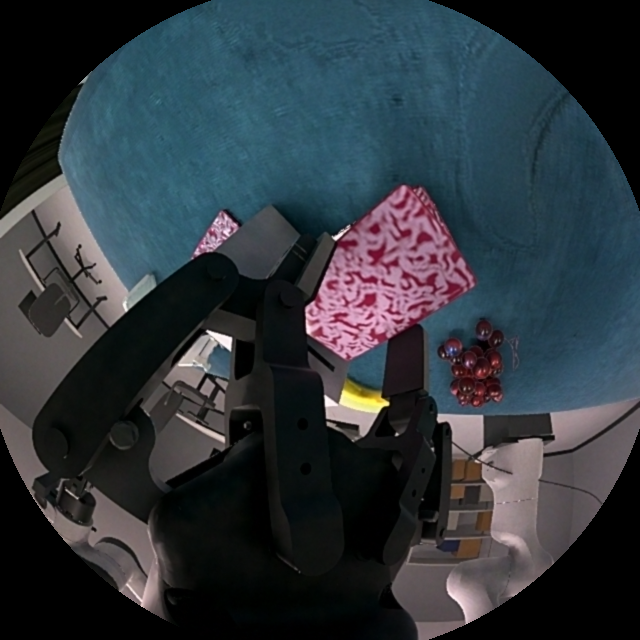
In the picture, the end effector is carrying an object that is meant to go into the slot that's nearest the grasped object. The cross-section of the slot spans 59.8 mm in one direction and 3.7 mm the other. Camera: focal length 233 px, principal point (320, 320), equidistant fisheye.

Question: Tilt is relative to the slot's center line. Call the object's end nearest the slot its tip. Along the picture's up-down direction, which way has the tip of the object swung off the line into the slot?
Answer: Downward
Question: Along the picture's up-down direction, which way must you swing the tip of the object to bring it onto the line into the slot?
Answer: Upward
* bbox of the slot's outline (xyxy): [260, 304, 329, 367]
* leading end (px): (312, 335)
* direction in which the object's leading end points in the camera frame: [-0.64, 0.48, 0.59]
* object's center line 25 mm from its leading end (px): (342, 313)
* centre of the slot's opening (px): (298, 338)
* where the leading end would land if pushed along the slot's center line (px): (298, 340)
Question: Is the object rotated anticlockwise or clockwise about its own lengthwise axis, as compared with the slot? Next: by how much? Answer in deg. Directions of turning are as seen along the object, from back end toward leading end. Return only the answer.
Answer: 1 degree anticlockwise
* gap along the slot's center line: 12 mm
